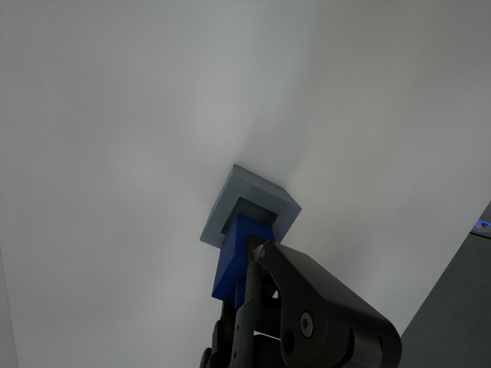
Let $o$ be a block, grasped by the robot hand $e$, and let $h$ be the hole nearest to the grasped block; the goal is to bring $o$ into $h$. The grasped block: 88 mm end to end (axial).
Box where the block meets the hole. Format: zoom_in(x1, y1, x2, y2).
zoom_in(180, 160, 320, 300)
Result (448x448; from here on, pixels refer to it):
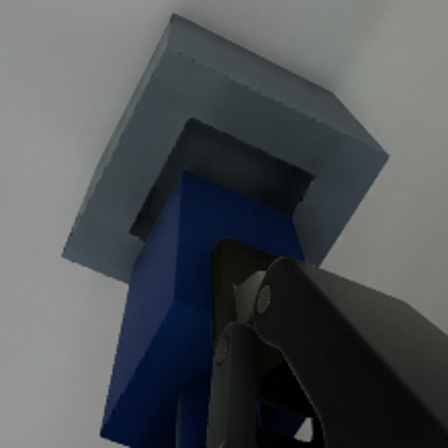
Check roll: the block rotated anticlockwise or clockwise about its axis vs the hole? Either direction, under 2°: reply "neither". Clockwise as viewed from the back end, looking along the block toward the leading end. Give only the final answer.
neither
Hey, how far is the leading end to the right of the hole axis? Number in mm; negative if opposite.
-4.7
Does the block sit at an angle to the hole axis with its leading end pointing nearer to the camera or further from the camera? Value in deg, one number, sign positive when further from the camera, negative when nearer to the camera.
0
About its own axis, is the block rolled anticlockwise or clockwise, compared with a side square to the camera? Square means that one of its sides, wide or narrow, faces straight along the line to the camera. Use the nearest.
Clockwise
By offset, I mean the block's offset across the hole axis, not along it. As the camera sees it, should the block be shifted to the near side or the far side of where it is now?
the near side
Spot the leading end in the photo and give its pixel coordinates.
(211, 241)
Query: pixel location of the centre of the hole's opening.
(221, 205)
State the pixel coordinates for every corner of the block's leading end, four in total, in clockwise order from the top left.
(183, 168), (292, 216), (237, 308), (132, 266)
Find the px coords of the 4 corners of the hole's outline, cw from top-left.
(189, 116), (316, 176), (249, 285), (127, 233)
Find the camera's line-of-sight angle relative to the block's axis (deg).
33
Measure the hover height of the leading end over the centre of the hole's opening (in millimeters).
0.7
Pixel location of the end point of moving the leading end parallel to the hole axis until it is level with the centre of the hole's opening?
(211, 240)
